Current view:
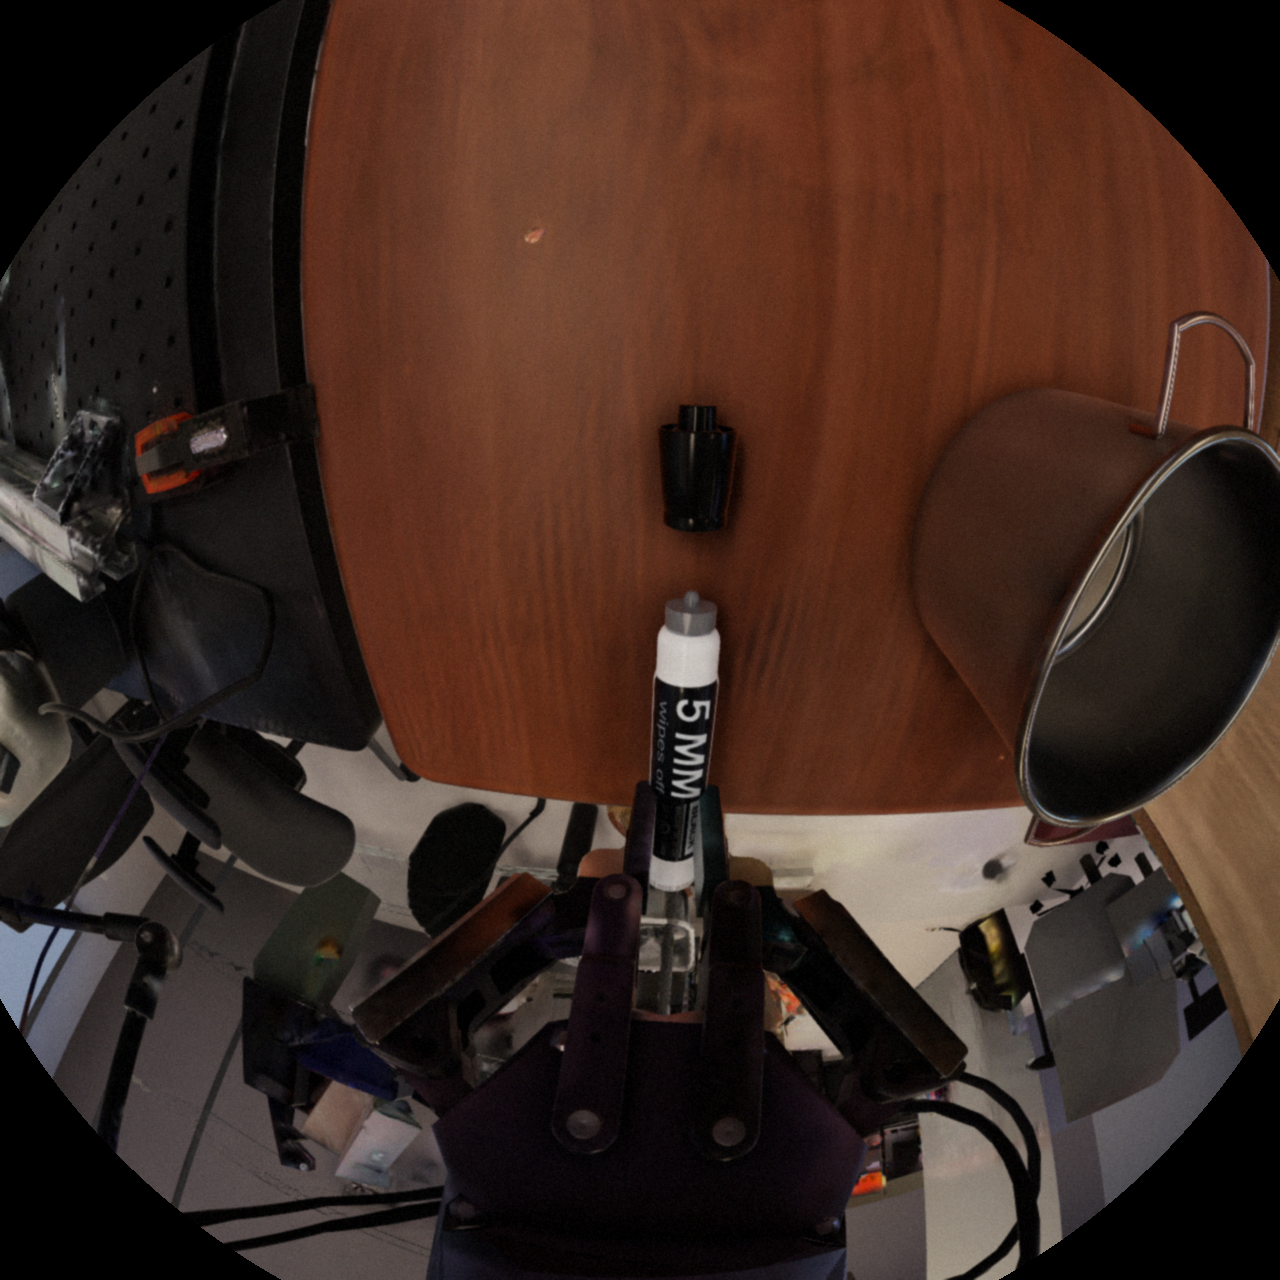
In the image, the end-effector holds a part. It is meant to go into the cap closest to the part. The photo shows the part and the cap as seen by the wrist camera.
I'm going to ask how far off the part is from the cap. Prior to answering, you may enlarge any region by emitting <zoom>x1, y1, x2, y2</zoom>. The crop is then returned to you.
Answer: <zoom>510, 460, 850, 800</zoom>
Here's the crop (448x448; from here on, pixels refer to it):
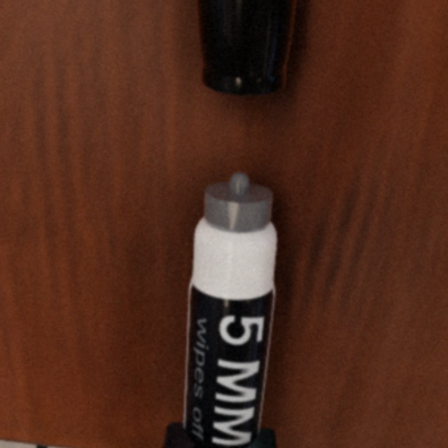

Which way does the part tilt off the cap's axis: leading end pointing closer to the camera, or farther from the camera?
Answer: Farther

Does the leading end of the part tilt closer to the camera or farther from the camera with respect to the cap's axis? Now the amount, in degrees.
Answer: Farther, 9 deg

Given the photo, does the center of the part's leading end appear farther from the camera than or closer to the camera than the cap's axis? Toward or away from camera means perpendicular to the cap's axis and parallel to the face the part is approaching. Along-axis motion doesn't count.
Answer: Closer

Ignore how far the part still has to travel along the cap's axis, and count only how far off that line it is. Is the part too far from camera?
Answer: No
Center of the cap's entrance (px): x=243, y=82
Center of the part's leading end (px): x=240, y=172
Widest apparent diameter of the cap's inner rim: 75 px
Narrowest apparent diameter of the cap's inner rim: 23 px
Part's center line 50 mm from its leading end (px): x=224, y=389
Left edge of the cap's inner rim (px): x=205, y=80
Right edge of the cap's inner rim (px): x=281, y=84
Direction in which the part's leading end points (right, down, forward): [0.02, -0.92, -0.38]
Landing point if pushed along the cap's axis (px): x=243, y=86
